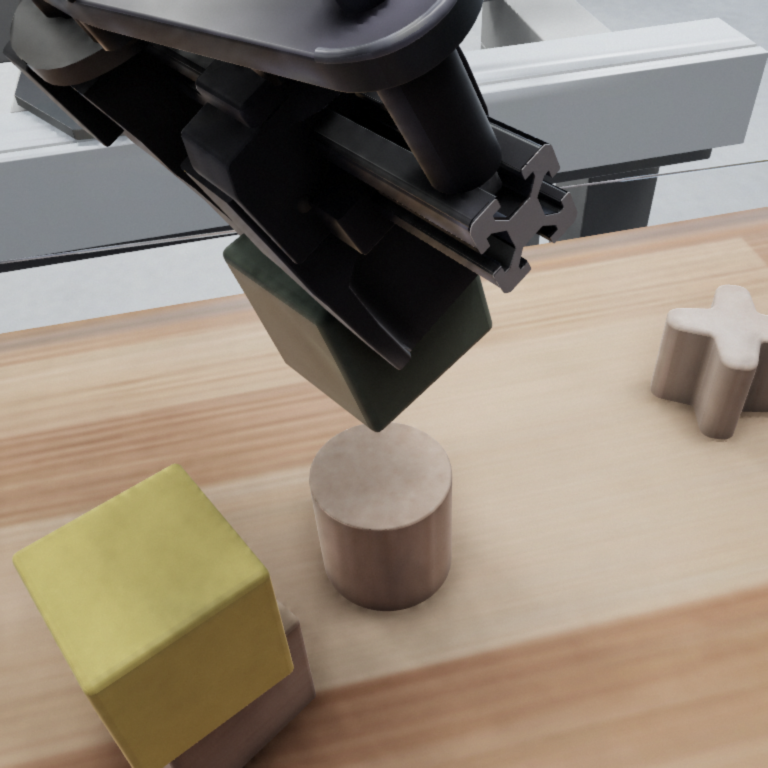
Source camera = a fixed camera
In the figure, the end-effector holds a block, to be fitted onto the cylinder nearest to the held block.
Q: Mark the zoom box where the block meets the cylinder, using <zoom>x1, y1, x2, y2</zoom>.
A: <zoom>220, 170, 630, 580</zoom>
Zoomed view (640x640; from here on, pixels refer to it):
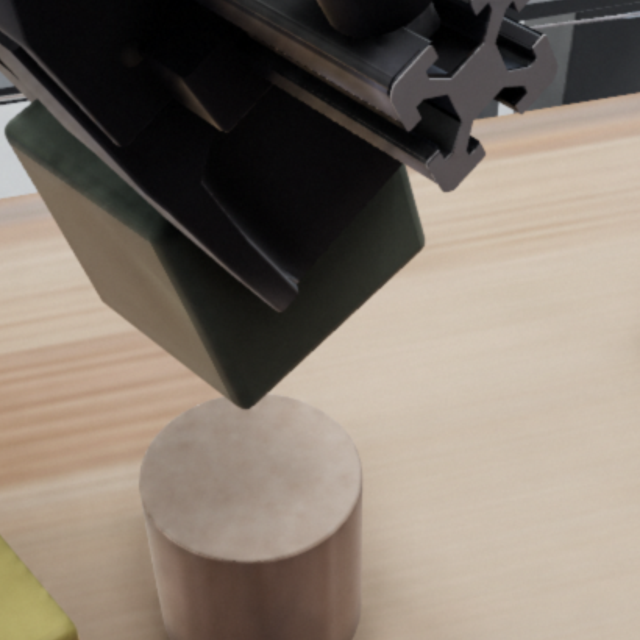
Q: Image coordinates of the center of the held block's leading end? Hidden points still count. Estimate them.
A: (259,272)
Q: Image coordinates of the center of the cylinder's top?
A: (250,471)
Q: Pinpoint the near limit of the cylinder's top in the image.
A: (255,563)
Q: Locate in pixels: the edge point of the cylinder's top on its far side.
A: (245,390)
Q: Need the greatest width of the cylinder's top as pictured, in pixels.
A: 225
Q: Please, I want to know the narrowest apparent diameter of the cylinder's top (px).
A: 169
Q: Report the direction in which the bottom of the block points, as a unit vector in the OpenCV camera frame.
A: [0.28, 0.59, 0.76]
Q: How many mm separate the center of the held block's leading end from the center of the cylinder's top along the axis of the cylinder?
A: 32 mm
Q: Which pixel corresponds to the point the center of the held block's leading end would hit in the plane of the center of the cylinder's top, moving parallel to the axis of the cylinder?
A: (270,459)
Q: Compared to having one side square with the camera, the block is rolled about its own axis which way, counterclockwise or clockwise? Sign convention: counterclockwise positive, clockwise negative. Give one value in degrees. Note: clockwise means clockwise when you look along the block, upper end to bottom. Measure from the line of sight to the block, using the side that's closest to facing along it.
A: 23
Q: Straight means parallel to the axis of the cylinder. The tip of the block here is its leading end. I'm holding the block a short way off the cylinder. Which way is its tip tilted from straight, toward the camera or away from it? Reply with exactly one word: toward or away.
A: away
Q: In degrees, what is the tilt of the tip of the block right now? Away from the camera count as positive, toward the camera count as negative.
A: +8°
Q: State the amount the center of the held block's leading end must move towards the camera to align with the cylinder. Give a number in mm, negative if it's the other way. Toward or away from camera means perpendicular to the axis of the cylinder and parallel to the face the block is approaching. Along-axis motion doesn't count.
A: 2
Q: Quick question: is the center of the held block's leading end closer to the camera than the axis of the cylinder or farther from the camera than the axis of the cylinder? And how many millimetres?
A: 2 mm farther
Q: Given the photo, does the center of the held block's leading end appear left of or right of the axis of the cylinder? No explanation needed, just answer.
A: Right
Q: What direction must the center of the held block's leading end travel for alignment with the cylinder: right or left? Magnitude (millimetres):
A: 3 mm left
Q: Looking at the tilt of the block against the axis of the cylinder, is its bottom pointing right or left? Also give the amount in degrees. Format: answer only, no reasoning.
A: 14° right
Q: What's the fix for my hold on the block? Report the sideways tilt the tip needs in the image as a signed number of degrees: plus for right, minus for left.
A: -14°
